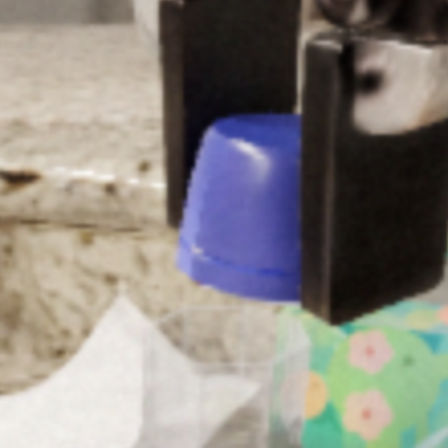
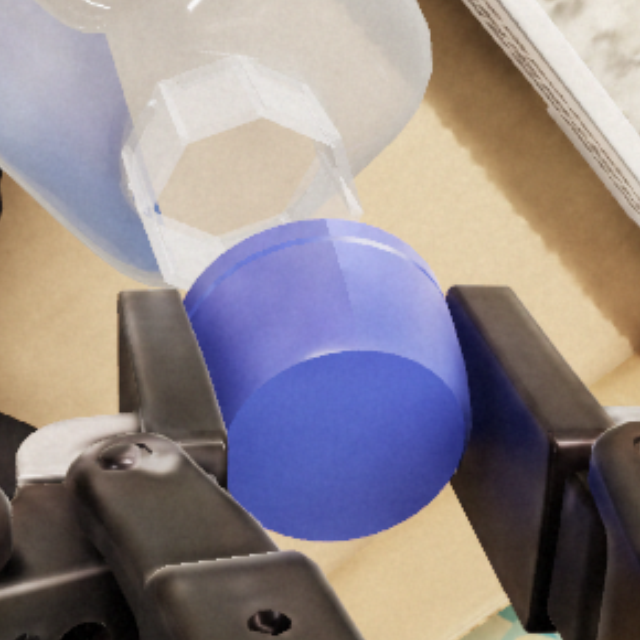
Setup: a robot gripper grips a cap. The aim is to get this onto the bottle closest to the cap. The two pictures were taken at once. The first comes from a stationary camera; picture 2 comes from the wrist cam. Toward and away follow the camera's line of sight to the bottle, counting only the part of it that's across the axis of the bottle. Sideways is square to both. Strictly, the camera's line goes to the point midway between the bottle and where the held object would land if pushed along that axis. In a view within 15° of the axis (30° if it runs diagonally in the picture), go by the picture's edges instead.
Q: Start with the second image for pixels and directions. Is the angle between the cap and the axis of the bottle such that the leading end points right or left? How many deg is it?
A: 4° right
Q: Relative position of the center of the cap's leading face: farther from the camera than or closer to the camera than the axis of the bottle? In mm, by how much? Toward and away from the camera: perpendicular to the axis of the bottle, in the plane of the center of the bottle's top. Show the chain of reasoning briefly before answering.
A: The second image: leading end at (306, 333), bottle at (251, 210)
The first image: leading end at (275, 272), bottle at (224, 334)
Let g be the gap along the axis, d the offset away from the second image's camera, and s the offset to the right in the second image
s ≈ -0.1 mm
In the second image it looks 15.4 mm out along the axis: 0.46 g + 0.89 d = 15.4
In the first image it looks 9.8 mm out along the axis: 0.92 g + 0.33 d + 0.2 s = 9.8
Solving: g = 5.5 mm, d = 14.5 mm
=> 14.5 mm farther
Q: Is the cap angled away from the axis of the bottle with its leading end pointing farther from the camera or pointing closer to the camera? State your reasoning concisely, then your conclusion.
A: If it were straight, the cap would be seen about 33° from end-on
It's seen about 36° from end-on
Its tail end leans 36 - 33 = 3° farther from the camera, so its leading end points closer to the camera
=> Closer
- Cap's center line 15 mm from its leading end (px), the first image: (291, 176)
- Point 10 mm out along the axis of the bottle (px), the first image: (227, 270)
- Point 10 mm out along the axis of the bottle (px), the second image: (269, 249)
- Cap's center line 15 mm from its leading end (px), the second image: (332, 411)
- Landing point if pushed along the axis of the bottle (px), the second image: (296, 310)
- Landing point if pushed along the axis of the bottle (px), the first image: (272, 304)
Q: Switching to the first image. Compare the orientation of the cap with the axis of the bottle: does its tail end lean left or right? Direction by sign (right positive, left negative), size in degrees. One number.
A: 5
